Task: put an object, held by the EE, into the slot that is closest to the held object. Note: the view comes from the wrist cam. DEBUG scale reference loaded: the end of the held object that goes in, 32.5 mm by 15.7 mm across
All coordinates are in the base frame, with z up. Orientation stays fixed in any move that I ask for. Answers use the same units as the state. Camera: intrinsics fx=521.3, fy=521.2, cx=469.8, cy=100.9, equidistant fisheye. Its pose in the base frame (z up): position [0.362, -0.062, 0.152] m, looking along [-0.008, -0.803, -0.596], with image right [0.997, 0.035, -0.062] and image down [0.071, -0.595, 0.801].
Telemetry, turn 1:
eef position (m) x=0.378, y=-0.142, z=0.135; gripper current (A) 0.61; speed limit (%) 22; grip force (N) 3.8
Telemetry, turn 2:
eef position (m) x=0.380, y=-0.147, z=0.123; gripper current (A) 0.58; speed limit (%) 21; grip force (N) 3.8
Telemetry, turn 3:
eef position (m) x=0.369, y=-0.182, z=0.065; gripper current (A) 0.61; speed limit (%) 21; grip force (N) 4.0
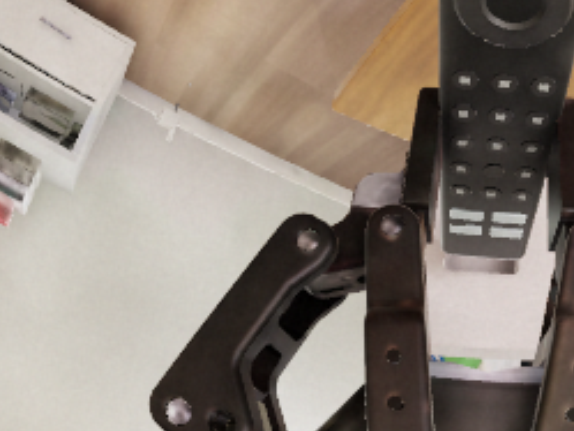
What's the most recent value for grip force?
4.0 N
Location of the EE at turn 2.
x=0.380, y=-0.147, z=0.123
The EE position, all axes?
x=0.369, y=-0.182, z=0.065
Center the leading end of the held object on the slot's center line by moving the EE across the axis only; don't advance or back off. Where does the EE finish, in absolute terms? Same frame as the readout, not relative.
x=0.370, y=-0.182, z=0.061
